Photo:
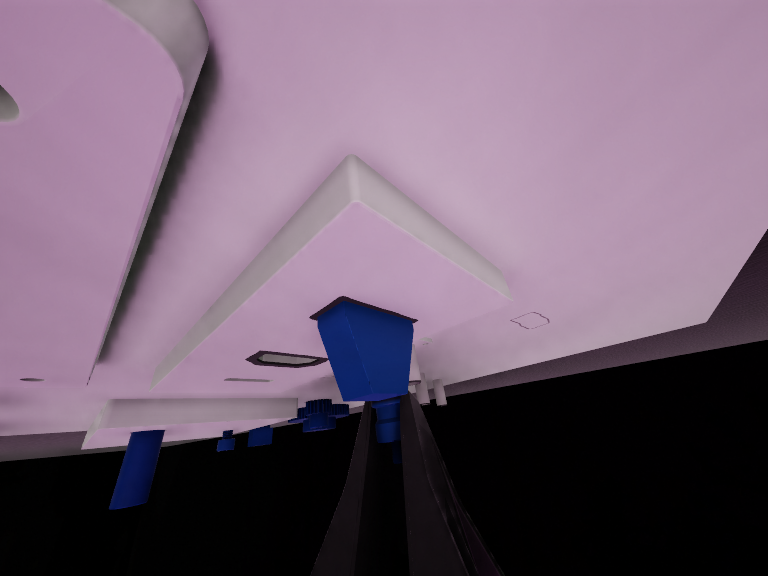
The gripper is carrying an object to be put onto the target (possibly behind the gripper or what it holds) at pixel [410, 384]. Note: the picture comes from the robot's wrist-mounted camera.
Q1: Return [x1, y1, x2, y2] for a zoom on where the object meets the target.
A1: [310, 350, 450, 490]
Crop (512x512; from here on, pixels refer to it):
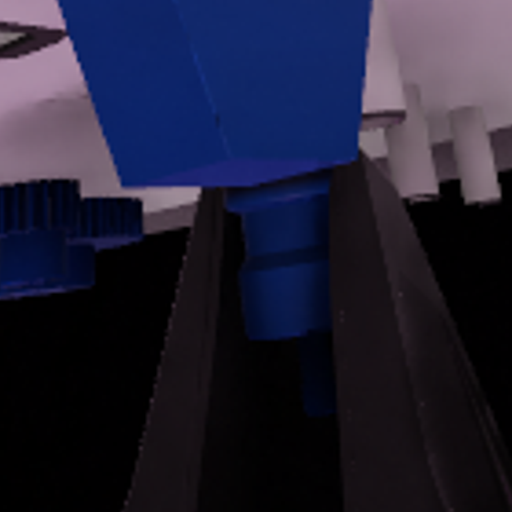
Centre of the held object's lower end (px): [286, 166]
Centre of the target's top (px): [368, 124]
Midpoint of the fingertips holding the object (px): [308, 178]
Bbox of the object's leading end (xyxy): [221, 154, 352, 177]
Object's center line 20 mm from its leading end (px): [320, 392]
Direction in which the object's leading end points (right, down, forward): [-0.15, -0.89, 0.43]
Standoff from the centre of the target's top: 3 mm
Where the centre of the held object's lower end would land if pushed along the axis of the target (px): [283, 135]
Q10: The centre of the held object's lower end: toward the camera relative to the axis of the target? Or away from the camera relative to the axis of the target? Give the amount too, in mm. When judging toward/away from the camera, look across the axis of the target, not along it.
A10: Hard to tell from this view: somewhere between 10 mm toward and 1 mm away. I'd look again from closer, or from another side.
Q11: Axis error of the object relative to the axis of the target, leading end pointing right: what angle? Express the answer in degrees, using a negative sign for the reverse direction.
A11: -1.5
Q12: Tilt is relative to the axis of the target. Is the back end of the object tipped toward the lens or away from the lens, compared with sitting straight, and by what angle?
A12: Away from the lens, 3.5°
